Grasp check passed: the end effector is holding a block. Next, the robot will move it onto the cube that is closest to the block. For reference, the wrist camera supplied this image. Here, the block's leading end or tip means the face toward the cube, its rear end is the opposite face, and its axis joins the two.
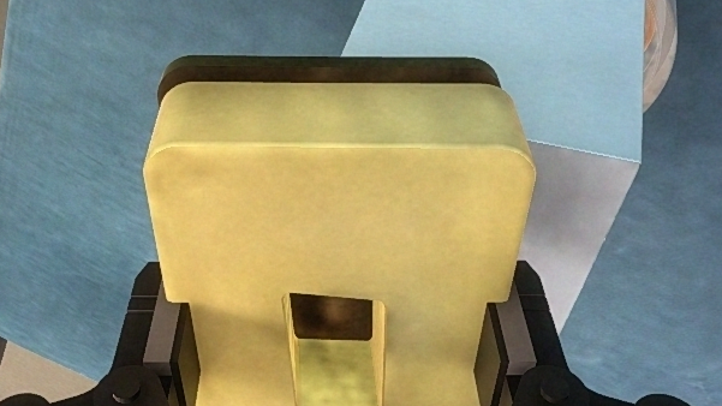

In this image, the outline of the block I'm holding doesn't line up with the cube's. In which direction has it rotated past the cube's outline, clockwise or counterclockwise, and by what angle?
Counterclockwise, 2°.
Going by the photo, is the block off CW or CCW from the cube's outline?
It's off 2° CCW.
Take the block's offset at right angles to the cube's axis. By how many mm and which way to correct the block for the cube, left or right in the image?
27.4 mm right
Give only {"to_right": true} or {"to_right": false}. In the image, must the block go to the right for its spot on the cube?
{"to_right": true}
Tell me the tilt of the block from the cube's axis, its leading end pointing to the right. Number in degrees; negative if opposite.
-15
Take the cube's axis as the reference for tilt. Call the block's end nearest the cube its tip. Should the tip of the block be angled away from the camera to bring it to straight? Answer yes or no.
no
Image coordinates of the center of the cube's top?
[452, 230]
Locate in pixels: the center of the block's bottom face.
[329, 253]
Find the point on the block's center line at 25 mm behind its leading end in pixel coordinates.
[329, 333]
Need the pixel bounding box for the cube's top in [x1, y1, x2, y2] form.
[317, 98, 644, 338]
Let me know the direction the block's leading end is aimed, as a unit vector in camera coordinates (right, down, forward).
[0.01, -0.64, 0.76]
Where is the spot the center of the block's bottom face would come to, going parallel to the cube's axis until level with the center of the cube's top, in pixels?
[347, 200]
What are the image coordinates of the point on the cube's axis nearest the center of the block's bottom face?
[439, 286]
